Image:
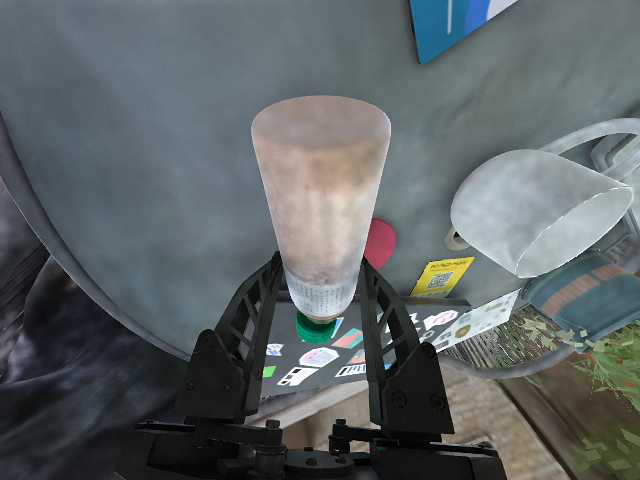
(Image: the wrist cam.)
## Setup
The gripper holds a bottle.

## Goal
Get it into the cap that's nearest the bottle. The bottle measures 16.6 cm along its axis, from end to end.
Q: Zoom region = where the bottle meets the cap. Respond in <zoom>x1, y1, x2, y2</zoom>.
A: <zoom>240, 140, 480, 380</zoom>
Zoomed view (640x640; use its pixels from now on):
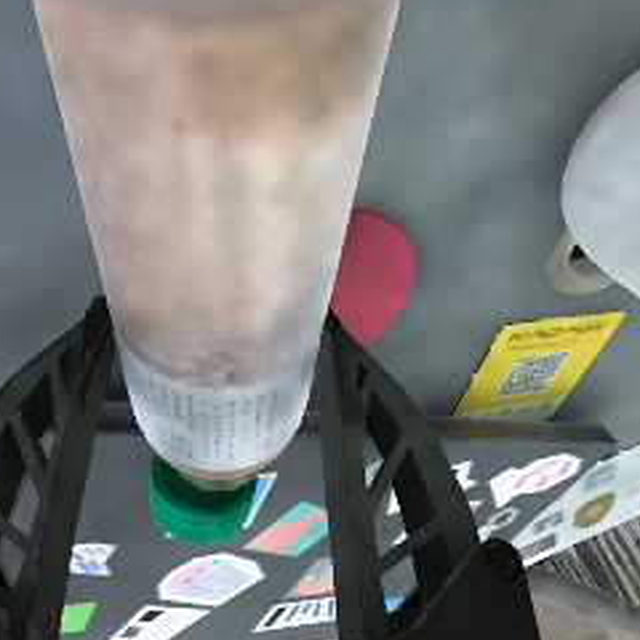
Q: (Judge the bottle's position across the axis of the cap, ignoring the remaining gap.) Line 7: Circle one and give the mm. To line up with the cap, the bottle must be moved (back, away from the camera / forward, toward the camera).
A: Back, away from the camera, 4.1 mm
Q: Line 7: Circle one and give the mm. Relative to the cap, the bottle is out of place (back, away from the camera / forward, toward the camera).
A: Forward, toward the camera, 4.1 mm
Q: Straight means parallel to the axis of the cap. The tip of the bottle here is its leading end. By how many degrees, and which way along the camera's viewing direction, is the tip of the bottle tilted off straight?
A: 19.8° away from the camera
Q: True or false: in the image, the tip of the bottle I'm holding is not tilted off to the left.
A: True
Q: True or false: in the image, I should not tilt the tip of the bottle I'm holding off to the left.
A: False
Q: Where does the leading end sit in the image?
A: [218, 442]
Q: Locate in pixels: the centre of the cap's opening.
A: [204, 469]
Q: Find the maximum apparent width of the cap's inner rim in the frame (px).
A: 91 px
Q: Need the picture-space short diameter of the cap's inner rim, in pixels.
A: 72 px
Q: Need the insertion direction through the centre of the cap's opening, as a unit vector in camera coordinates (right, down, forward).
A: [-0.10, 0.86, 0.50]
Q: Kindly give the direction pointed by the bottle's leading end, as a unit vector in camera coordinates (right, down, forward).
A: [0.01, 0.65, 0.76]
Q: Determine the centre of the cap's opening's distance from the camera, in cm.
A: 23.6 cm
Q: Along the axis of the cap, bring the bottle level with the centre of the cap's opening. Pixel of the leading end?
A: [213, 480]
